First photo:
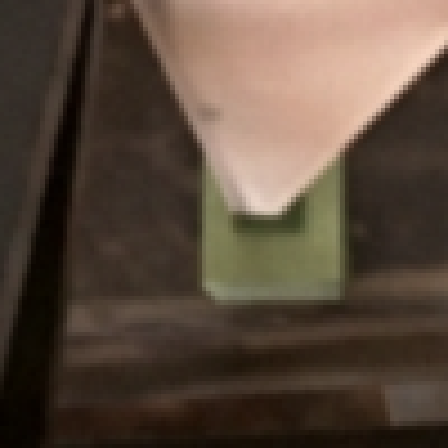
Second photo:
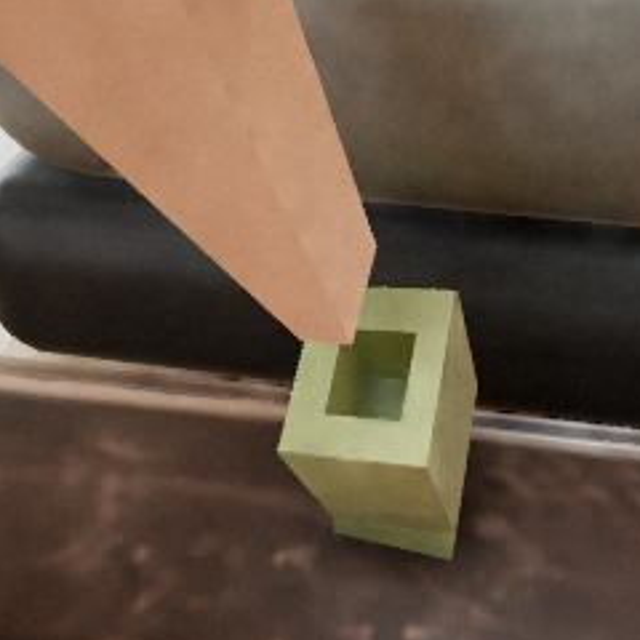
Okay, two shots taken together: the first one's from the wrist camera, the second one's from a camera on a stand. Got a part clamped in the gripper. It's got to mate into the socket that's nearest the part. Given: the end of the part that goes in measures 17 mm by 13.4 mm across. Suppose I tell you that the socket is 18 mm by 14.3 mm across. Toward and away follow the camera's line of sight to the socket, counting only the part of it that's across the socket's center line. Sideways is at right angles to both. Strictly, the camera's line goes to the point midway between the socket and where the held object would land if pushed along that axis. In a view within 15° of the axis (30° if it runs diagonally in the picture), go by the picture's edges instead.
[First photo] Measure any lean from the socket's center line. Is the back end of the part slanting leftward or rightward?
It slants rightward.

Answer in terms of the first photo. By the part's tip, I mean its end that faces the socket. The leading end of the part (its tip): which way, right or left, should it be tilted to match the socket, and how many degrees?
Right, 5°

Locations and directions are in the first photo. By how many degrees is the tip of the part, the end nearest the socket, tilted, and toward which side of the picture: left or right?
5° to the left

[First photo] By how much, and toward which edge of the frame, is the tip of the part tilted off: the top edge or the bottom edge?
3° toward the bottom edge

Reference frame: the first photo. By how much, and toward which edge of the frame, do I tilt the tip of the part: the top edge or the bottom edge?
3° toward the top edge

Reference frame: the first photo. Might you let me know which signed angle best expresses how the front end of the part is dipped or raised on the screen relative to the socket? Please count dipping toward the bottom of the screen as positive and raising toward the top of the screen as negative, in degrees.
+3°

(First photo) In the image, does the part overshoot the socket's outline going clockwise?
Yes.

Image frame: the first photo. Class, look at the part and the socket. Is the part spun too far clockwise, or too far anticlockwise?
clockwise
